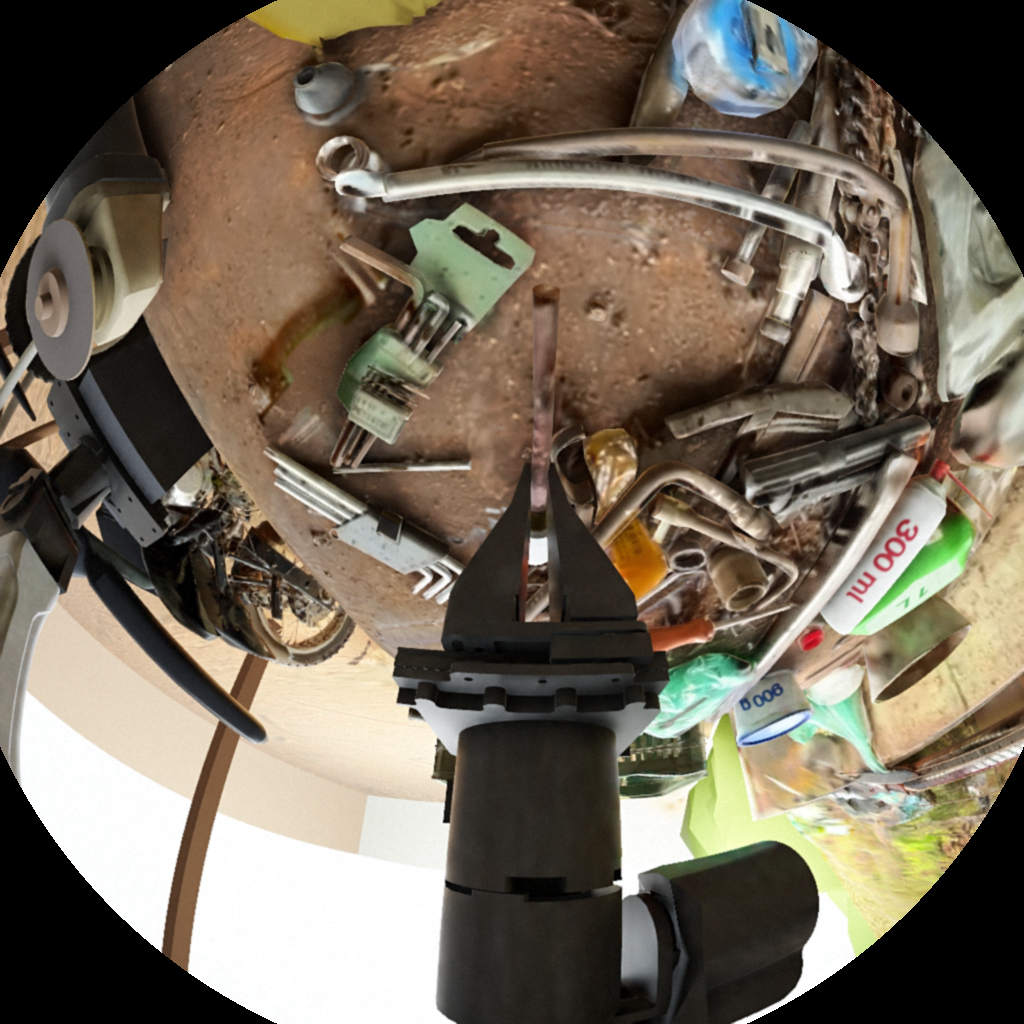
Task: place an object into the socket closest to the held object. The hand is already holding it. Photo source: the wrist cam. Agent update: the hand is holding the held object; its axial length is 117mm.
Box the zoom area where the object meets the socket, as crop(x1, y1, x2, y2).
crop(480, 470, 580, 570)
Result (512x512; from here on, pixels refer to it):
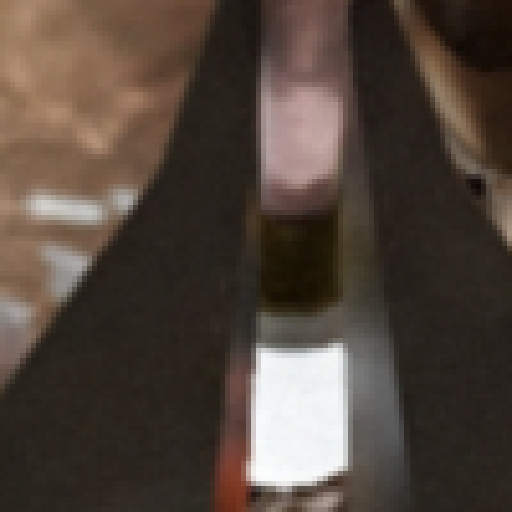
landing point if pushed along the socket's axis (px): (295, 198)
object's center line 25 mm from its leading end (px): (302, 51)
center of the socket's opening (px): (292, 243)
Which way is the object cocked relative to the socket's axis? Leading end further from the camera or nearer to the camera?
nearer
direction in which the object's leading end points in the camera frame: [0.03, 0.48, 0.88]
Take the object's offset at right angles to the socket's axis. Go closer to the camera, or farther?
Closer.
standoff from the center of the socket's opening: 2 mm
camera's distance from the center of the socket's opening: 19.2 cm
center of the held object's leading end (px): (295, 192)
